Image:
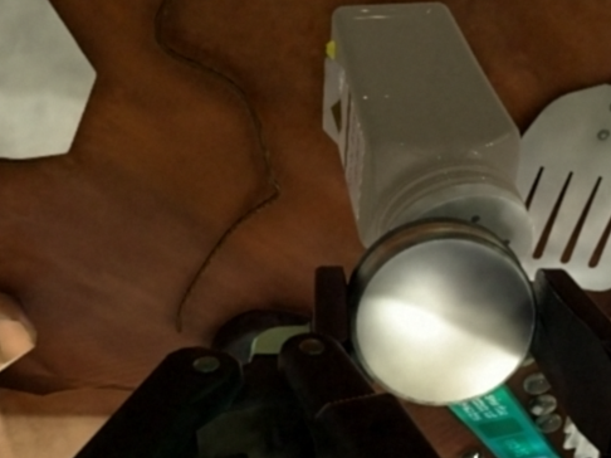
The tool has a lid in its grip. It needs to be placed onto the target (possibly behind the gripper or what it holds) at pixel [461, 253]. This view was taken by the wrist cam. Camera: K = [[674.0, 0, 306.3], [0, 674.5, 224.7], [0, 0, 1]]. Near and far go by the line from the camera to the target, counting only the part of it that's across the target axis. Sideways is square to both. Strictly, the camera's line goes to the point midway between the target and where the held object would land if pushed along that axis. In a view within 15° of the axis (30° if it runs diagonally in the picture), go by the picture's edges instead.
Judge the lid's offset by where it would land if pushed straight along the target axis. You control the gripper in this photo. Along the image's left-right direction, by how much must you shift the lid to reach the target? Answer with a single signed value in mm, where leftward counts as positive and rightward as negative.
-10.3 mm
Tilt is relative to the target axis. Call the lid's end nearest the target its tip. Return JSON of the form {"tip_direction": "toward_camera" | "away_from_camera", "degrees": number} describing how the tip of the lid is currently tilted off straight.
{"tip_direction": "away_from_camera", "degrees": 28}
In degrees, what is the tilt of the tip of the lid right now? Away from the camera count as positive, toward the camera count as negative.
+28°
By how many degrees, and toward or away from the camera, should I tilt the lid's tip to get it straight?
28 degrees, toward the camera.
